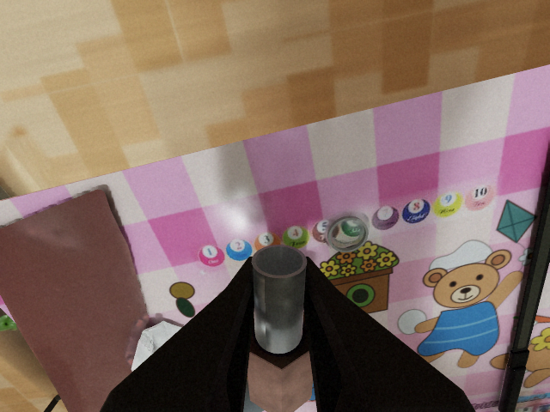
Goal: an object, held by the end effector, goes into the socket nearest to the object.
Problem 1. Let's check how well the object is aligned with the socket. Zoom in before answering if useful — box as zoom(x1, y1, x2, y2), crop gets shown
zoom(190, 210, 370, 390)
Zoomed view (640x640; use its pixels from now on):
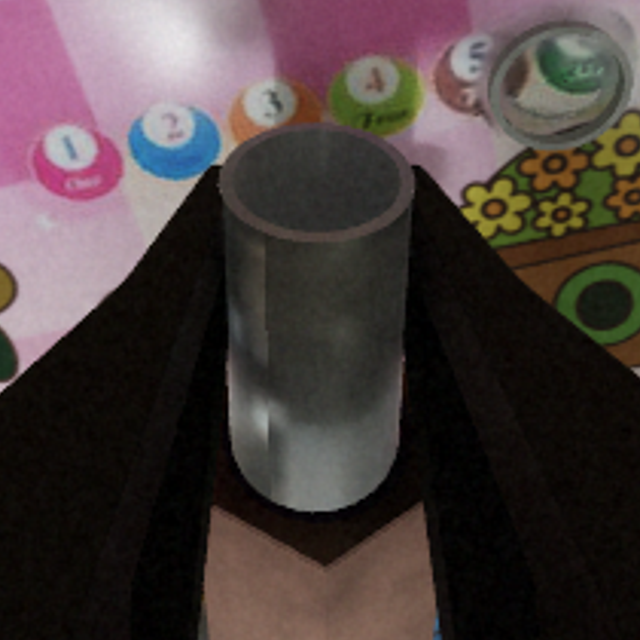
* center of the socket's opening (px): x=317, y=426
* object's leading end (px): x=314, y=428
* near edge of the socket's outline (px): x=318, y=509
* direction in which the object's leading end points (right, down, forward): [0.00, 0.92, 0.38]
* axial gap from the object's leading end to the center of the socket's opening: 3.4 mm
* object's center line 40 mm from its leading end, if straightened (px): x=312, y=221
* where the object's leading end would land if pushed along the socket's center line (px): x=314, y=443

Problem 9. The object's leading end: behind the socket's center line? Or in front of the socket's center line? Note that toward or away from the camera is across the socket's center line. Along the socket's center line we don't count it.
in front

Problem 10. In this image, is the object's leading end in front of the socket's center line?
yes

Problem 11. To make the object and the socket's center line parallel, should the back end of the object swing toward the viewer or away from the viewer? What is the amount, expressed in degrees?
toward, 1 degree

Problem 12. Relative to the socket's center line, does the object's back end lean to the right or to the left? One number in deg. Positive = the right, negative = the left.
+1
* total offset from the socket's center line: 3.1 mm
